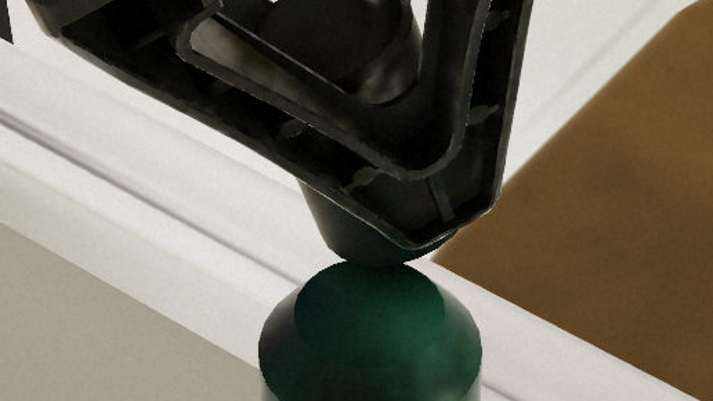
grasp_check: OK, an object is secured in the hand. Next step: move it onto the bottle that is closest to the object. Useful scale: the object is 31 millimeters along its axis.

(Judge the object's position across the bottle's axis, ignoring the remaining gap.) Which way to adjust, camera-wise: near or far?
Near.

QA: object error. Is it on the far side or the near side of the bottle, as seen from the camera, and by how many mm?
Far side, 15.4 mm

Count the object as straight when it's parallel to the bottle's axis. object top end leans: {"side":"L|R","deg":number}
{"side":"L","deg":16}

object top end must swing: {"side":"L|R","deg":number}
{"side":"R","deg":16}

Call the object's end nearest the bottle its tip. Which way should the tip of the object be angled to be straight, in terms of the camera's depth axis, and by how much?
Toward the camera, 2°

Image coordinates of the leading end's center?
(396, 204)

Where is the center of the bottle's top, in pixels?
(369, 311)

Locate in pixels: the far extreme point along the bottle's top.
(369, 253)

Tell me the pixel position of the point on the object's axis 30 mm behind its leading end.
(328, 36)

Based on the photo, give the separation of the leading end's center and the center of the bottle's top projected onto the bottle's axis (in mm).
3.7 mm

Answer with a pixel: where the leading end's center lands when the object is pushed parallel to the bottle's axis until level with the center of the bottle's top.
(396, 224)

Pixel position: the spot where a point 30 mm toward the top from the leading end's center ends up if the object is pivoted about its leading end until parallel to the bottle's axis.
(396, 24)

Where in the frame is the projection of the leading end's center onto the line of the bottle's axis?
(369, 291)

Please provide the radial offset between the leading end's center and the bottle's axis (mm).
15.8 mm
